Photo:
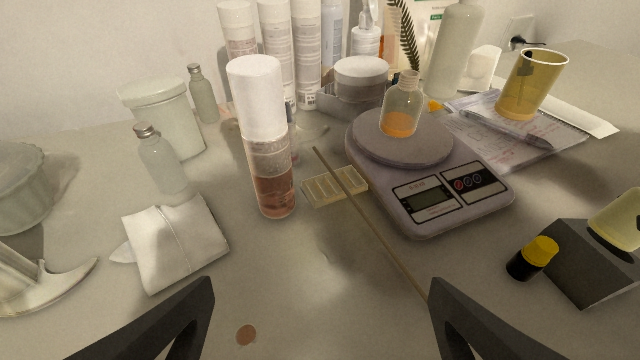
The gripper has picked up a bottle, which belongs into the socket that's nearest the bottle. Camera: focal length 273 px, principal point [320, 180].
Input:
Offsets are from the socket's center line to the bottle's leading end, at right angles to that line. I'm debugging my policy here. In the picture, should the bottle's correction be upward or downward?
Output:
Downward
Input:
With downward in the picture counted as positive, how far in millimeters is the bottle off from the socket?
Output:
-7 mm
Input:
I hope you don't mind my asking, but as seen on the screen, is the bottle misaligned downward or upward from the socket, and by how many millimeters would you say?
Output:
Upward, 7 mm
